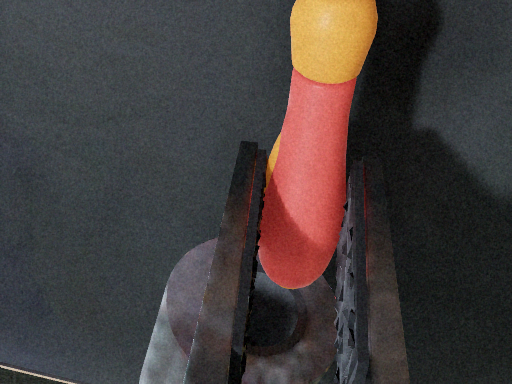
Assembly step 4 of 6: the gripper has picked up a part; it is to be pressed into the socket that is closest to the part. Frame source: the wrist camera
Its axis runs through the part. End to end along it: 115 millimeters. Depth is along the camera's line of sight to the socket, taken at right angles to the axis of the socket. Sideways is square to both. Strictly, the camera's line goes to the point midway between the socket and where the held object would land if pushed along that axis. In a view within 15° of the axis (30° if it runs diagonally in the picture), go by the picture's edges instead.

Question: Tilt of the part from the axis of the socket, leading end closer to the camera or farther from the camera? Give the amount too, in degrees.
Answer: 3.9° closer

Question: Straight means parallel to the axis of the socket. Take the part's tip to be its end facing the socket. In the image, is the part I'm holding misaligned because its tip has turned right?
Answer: Yes

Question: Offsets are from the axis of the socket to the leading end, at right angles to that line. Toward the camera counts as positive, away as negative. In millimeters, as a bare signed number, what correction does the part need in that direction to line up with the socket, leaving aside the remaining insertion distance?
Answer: 4
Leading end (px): (289, 281)
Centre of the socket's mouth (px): (256, 306)
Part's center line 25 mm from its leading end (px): (301, 210)
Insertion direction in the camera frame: [-0.26, 0.65, 0.71]
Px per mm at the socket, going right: 3.6
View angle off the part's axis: 43.6°
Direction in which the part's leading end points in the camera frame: [-0.08, 0.78, 0.62]
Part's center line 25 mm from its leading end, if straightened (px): (320, 224)
